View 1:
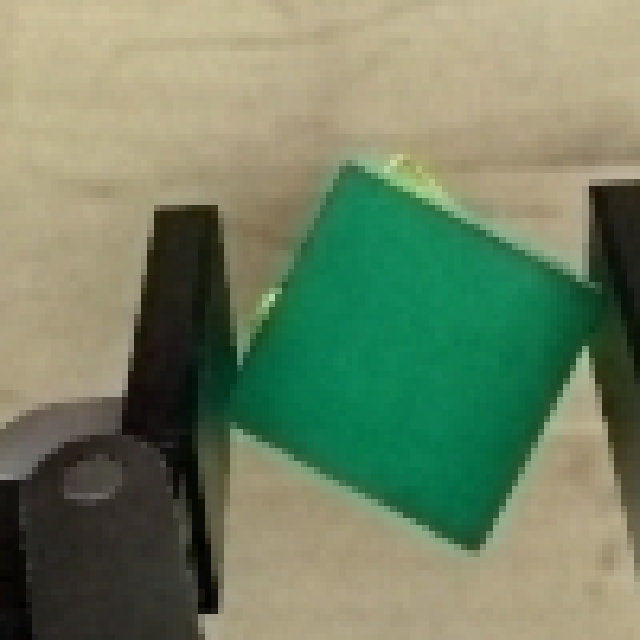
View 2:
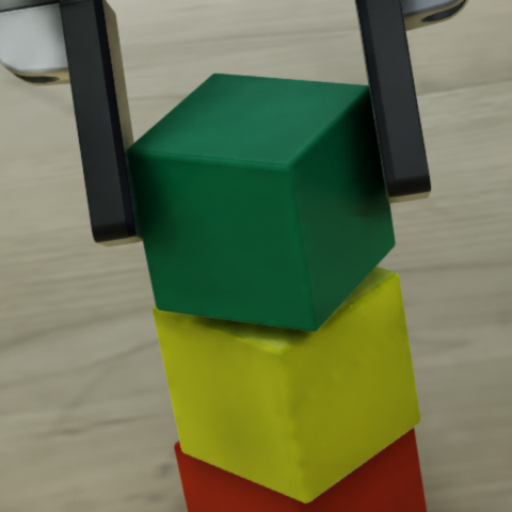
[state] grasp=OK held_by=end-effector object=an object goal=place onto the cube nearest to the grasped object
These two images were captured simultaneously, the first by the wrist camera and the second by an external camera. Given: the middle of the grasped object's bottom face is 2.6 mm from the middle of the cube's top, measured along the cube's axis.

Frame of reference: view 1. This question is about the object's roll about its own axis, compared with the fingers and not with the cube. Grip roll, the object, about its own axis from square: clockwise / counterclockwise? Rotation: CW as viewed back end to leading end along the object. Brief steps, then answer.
Across its leading end, its midline runs from [296, 262] to [520, 378]
Square in the fingers, that would run from [283, 326] to [534, 313]
So it's rolled about 30° clockwise
Answer: Clockwise
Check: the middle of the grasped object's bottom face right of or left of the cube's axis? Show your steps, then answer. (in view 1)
Leading end at [408, 320], cube at [415, 330]
Gap along the axis ≈ 2.6 mm
Pushed straight on, it lands at [407, 317]
Its miss has a component of 7.6 px left
Scale that way ≈ 8.39 px/mm
Offset = 7.6 / 8.39 = 0.9 mm
Answer: Left
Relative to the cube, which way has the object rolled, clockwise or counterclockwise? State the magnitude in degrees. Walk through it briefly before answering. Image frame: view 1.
Across its leading end, its midline runs from [296, 262] to [520, 378]
Matched to the cube, that would run from [316, 234] to [501, 406]
So it's rolled about 16° counterclockwise
Answer: Counterclockwise, 16°
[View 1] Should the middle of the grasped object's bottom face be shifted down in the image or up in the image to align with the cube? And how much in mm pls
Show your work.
Leading end at [408, 320], cube at [415, 330]
Gap along the axis ≈ 2.6 mm
Pushed straight on, it lands at [407, 317]
Its miss has a component of 12.5 px up in the image
Scale that way ≈ 8.42 px/mm
Offset = 12.5 / 8.42 = 1.5 mm
Answer: Down, 1.5 mm
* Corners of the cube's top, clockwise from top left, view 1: [404, 154], [591, 328], [426, 506], [240, 331]
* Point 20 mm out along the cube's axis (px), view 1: [420, 354]
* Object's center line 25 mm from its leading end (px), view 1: [411, 351]
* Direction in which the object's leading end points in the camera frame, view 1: [0.04, 0.04, 1.00]
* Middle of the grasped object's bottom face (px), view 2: [277, 278]
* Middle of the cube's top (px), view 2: [274, 288]
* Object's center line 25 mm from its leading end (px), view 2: [253, 140]
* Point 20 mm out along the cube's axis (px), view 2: [254, 180]
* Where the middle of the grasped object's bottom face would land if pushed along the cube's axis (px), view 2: [279, 292]
